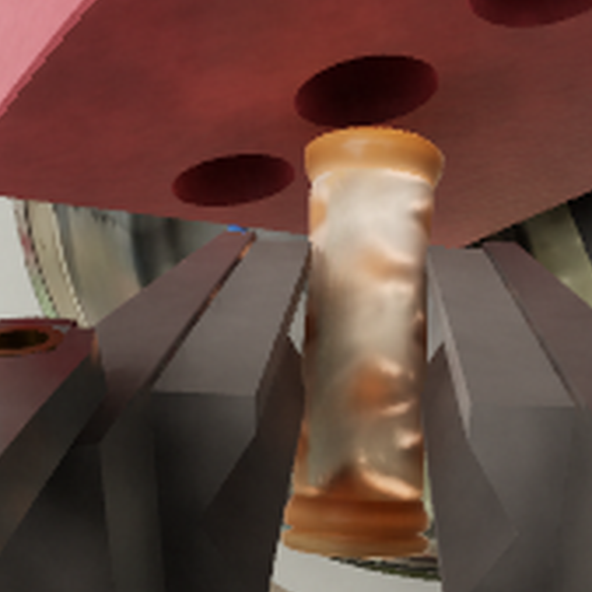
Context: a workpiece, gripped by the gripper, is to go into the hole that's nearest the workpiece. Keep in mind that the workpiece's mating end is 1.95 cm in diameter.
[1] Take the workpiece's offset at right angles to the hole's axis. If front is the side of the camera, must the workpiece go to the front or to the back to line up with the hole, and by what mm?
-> To the front, 6.5 mm.
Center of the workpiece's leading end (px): (374,151)
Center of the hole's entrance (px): (366,93)
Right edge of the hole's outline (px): (439,79)
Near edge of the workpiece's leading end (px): (368,125)
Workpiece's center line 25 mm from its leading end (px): (366,325)
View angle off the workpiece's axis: 69°
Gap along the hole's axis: 6.0 mm
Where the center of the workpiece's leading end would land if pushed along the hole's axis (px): (367,114)
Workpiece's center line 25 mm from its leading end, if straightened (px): (407,320)
